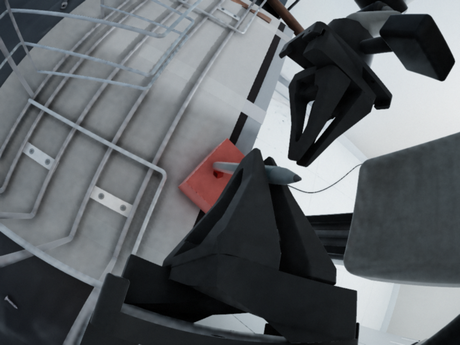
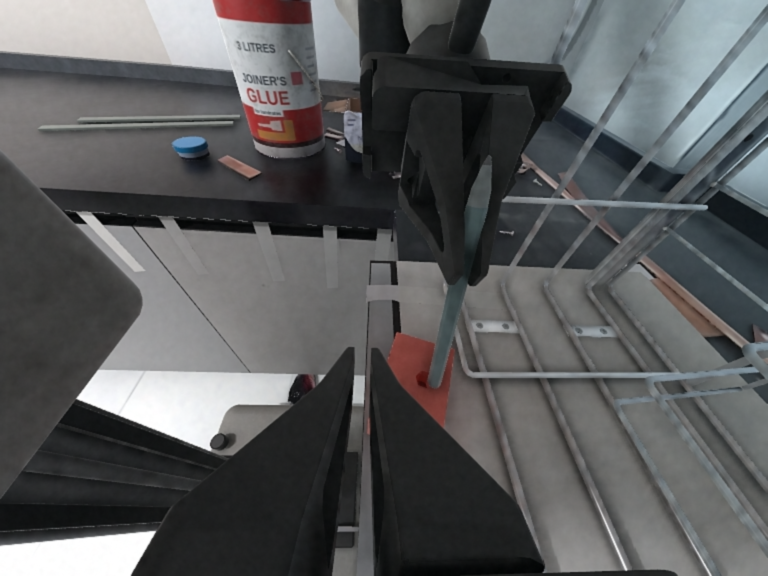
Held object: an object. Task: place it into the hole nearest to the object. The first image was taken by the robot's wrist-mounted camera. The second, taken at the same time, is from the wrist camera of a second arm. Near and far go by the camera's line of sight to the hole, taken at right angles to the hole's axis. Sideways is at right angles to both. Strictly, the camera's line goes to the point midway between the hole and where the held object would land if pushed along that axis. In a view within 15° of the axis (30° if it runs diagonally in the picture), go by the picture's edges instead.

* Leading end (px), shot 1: (216, 166)
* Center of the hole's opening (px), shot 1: (218, 172)
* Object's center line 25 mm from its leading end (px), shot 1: (223, 167)
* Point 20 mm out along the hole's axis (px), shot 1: (226, 168)
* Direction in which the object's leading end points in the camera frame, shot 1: [-0.31, -0.07, 0.95]
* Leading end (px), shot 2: (433, 383)
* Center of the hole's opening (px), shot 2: (424, 379)
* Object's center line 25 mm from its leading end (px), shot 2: (440, 356)
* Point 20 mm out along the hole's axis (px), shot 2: (430, 366)
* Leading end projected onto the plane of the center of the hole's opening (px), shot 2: (432, 385)
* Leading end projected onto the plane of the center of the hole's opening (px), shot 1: (215, 166)

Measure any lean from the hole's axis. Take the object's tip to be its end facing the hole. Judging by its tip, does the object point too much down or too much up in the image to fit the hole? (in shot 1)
up

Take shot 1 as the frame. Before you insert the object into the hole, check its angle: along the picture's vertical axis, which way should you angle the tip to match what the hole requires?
Down

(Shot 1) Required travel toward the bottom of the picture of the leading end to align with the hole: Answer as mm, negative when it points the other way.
+6.6

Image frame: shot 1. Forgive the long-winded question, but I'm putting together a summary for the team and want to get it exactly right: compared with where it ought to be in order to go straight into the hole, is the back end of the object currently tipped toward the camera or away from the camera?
Toward

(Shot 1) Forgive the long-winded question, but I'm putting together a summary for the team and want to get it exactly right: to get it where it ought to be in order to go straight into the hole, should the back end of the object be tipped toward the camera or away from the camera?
Away
